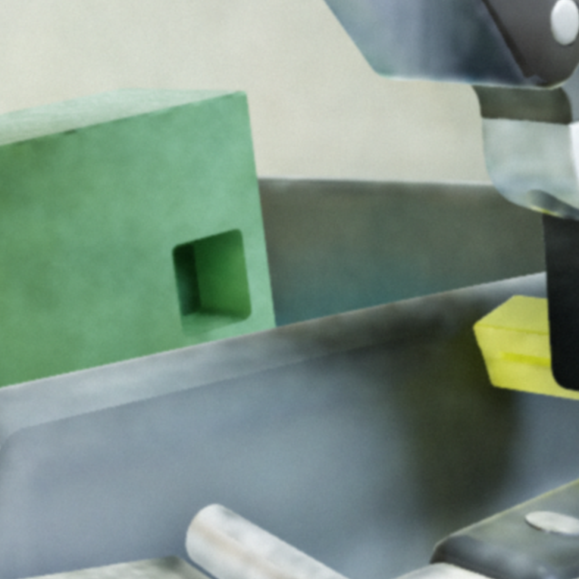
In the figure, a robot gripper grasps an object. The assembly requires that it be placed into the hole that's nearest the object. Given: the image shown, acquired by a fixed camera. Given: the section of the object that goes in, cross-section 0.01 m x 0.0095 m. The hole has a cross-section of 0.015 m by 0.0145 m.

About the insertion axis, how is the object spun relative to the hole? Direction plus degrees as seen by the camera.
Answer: CCW 14°
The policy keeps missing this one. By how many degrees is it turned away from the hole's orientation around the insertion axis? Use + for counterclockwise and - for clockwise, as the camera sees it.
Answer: 14°
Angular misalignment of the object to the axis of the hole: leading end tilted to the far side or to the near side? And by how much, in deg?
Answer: 0°
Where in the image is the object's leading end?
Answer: (501, 340)
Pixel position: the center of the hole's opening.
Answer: (212, 282)
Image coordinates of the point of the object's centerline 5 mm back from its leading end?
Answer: (528, 344)
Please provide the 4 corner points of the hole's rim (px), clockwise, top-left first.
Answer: (171, 246), (241, 227), (252, 317), (183, 339)
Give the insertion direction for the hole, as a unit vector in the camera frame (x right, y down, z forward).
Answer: [-0.68, -0.06, 0.73]
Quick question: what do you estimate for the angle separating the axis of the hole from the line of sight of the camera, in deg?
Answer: 40
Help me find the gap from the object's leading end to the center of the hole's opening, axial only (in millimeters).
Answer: 62.9
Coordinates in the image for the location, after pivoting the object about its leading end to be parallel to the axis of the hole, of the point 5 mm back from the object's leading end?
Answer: (528, 344)
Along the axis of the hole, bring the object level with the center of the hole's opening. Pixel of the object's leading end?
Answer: (212, 302)
